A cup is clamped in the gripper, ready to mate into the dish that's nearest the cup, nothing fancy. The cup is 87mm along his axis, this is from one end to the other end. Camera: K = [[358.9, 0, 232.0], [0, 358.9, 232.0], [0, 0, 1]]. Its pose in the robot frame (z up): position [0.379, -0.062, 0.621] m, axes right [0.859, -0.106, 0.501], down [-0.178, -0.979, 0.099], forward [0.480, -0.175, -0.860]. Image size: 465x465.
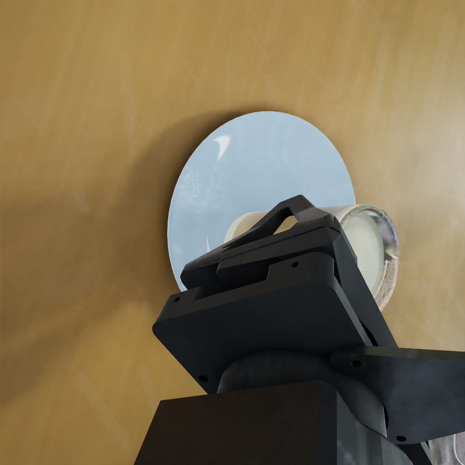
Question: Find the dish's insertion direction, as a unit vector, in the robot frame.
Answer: [0.00, 0.00, -1.00]
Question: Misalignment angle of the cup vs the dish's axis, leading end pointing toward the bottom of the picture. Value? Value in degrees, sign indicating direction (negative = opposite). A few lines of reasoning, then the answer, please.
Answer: Leading end at (251, 248)
50 mm back along its center line: (308, 255)
If it were straight, that would be at (301, 260)
The difference has a component of 6.1 px toward the top of the picture
At about 1.85 px/mm, that's 6.1 / 1.85 = 3.3 mm
Its tail end leans asin(3.3 / 50) = 4° that way, so its leading end points toward the bottom of the picture
Answer: +4
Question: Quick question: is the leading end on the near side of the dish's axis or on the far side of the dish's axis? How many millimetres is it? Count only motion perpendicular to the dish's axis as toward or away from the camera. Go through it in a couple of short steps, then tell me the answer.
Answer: Leading end at (251, 248), dish at (277, 228)
Gap along the axis ≈ 2.5 mm
Pushed straight in, it lands at (249, 247)
Its miss has a component of 23.9 px to the near side
Scale that way ≈ 1.2 px/mm
Offset = 23.9 / 1.2 = 19.9 mm
Answer: 19.9 mm to the near side
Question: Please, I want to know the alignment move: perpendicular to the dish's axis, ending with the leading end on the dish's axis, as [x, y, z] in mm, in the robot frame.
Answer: [24.2, 8.6, 0.0]
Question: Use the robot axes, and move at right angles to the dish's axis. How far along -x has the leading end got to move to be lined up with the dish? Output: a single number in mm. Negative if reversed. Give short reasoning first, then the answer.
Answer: Move toward the bottom of the picture ≈ -16.3 mm, along [-0.34, -0.94, 0.00]
Move to the far side ≈ 19.8 mm, along [0.94, -0.34, 0.00]
x: -16.3 × -0.34 + 19.8 × 0.94 = 24.2 mm
Answer: -24.2
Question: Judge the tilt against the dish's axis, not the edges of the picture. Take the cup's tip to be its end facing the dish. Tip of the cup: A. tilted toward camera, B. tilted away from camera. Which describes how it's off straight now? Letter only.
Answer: A
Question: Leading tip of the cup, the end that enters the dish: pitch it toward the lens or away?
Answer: Away
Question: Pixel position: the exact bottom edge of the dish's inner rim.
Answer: (256, 336)
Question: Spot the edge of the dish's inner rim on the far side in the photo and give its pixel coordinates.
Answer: (351, 244)
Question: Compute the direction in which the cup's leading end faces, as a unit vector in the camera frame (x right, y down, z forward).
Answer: [-0.59, -0.05, 0.81]
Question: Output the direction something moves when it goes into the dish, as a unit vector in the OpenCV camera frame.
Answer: [-0.50, -0.10, 0.86]
